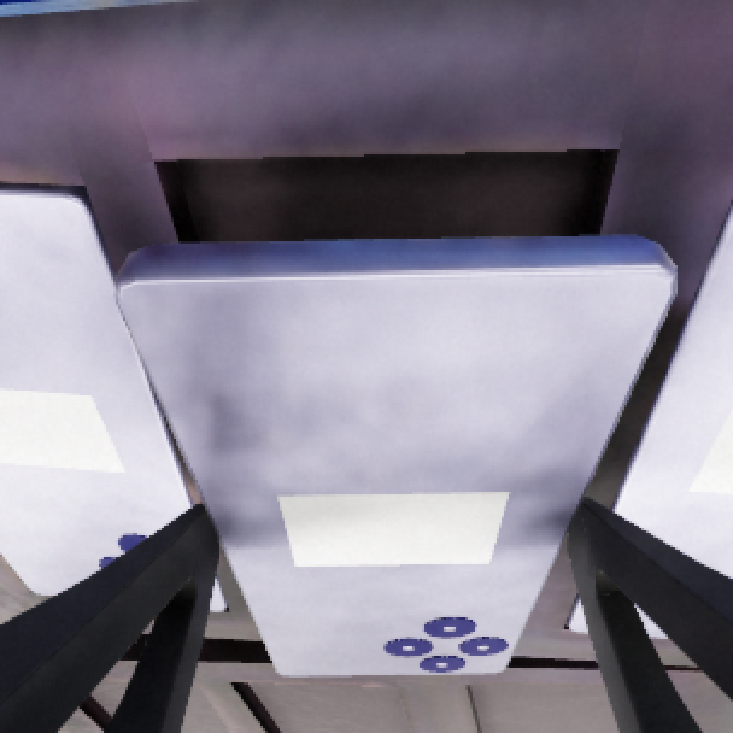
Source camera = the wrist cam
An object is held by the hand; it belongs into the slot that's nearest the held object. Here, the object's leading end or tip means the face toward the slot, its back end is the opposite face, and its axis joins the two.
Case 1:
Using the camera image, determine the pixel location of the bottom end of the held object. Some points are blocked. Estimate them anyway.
(391, 529)
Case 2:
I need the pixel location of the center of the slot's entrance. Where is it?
(393, 470)
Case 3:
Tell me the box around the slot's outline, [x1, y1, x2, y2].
[150, 146, 622, 624]
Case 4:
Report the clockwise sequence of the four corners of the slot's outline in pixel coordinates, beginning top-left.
(150, 158), (622, 146), (512, 624), (293, 610)
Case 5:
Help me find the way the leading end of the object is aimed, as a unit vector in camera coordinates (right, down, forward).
[-0.01, -0.69, 0.73]
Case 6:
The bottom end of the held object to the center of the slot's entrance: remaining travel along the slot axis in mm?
15.0 mm
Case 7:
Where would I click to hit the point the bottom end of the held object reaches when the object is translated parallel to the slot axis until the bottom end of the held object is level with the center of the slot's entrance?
(395, 478)
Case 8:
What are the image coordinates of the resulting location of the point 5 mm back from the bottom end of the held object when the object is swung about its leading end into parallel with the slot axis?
(390, 548)
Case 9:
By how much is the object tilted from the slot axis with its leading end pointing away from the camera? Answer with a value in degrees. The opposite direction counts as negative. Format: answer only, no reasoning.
-4
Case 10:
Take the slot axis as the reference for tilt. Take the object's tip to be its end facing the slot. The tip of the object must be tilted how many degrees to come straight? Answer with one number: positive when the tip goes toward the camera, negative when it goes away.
-4°
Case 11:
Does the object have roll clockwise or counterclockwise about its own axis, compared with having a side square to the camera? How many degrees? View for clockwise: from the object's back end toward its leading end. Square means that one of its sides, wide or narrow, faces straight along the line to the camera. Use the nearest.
1° clockwise
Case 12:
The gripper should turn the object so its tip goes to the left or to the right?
So the tip goes to the right.
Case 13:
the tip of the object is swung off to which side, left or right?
left
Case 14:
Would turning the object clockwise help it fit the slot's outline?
No.
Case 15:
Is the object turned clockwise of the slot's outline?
Yes.
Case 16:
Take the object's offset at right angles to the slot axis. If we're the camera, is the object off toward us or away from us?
away from us
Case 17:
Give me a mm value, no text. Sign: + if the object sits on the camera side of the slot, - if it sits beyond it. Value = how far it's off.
-3.1
